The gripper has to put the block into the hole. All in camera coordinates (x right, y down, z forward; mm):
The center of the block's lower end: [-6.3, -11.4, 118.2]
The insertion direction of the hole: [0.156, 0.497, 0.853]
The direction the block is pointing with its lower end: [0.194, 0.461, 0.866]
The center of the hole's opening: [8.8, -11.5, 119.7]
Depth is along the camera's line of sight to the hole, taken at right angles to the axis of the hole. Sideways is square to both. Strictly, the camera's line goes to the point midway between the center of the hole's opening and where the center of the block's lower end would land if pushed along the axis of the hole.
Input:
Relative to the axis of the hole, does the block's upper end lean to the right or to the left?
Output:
Left
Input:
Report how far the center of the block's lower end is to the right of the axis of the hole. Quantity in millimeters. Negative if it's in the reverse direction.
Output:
-14.6
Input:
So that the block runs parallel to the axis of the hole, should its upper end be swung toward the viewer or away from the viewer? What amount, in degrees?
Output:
2° away
